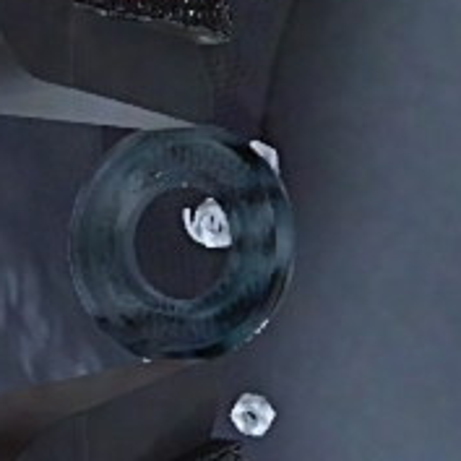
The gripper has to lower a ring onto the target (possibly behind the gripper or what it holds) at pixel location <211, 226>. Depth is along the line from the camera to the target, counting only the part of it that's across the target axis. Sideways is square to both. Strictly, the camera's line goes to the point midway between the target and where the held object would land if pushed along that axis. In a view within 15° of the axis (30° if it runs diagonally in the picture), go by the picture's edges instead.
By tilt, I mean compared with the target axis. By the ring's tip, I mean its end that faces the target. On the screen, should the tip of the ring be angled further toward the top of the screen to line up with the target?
Yes
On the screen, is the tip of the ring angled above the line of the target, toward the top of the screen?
No
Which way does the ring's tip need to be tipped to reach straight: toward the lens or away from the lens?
Toward the lens, by 18.9°.
